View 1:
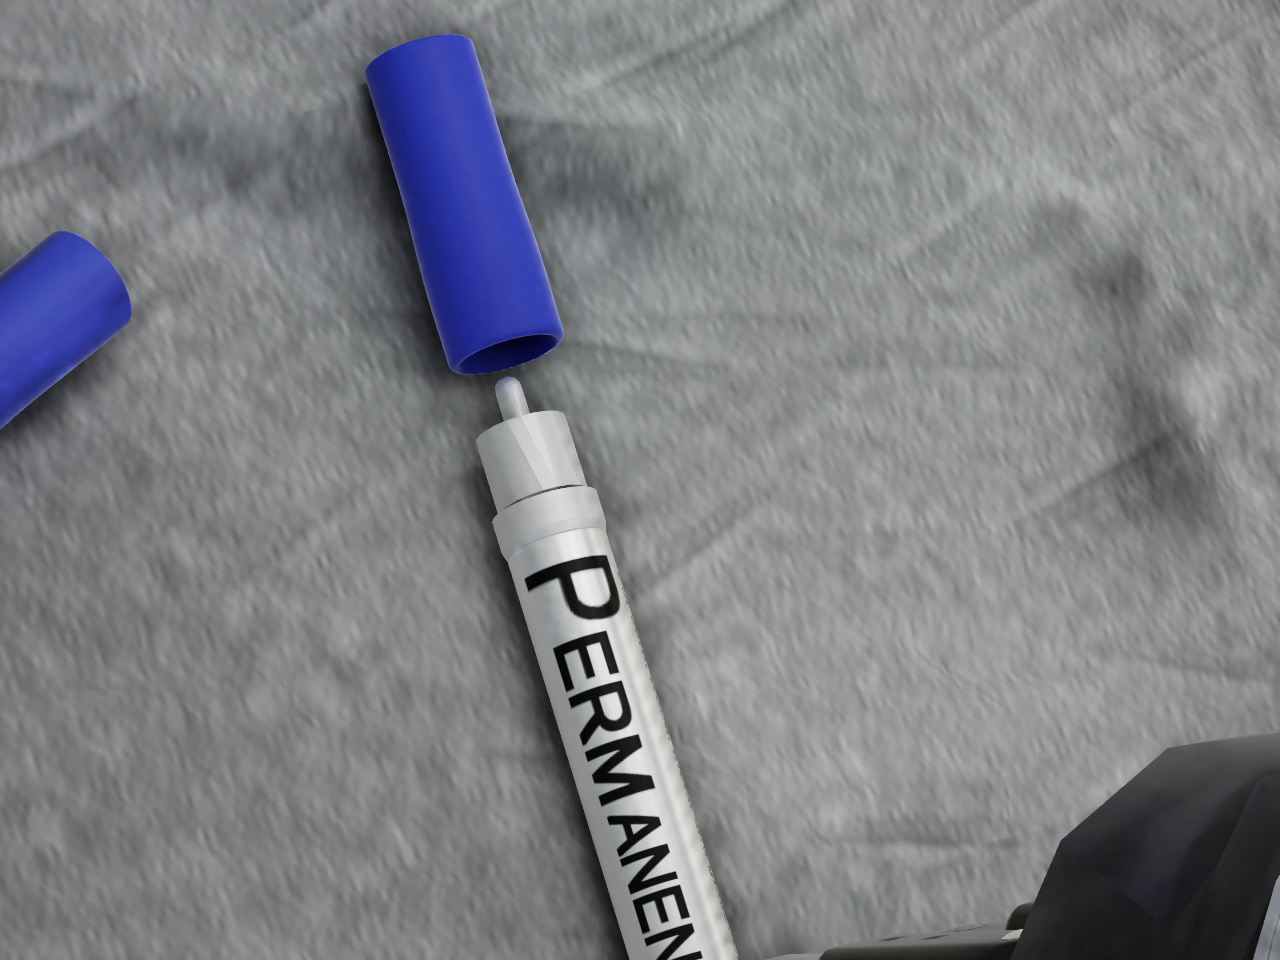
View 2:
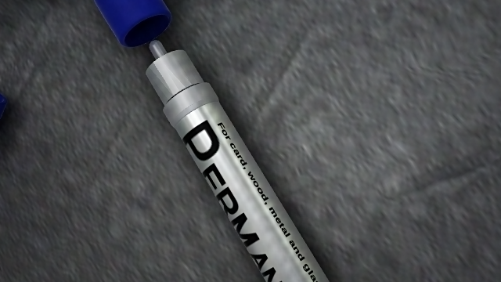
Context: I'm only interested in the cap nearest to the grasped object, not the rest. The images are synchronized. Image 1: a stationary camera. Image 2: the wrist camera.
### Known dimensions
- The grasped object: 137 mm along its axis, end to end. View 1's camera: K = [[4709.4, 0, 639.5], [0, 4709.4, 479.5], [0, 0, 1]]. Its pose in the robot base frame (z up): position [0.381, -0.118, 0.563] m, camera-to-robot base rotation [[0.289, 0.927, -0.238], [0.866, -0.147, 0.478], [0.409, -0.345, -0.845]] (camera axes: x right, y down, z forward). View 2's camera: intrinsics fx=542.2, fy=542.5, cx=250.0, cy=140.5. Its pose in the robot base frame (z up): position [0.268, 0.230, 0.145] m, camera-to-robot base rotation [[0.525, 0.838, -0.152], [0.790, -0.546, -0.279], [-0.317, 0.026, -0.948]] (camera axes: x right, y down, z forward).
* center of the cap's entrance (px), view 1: (507, 354)
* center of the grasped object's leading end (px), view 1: (504, 377)
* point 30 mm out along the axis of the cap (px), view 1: (568, 556)
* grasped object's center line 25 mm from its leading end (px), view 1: (556, 544)
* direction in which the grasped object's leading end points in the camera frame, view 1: [-0.29, -0.92, 0.25]
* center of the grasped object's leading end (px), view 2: (152, 41)
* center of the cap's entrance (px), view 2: (147, 30)
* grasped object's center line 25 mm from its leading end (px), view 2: (196, 114)
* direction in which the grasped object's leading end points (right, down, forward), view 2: [-0.52, -0.84, 0.16]
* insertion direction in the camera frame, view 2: [-0.53, -0.84, 0.14]
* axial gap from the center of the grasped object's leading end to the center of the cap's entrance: 2.8 mm
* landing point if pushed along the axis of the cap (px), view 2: (147, 33)
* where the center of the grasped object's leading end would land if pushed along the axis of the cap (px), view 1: (499, 358)
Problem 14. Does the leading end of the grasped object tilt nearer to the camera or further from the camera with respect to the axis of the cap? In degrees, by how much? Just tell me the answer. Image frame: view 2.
1° further
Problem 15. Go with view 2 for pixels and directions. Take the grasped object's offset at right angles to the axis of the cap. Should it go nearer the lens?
Yes
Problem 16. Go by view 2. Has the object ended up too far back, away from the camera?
Yes
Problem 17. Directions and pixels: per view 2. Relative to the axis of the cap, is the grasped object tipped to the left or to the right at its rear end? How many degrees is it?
1° left
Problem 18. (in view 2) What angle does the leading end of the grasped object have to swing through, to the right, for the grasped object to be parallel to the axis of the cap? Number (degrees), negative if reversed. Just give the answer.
-1
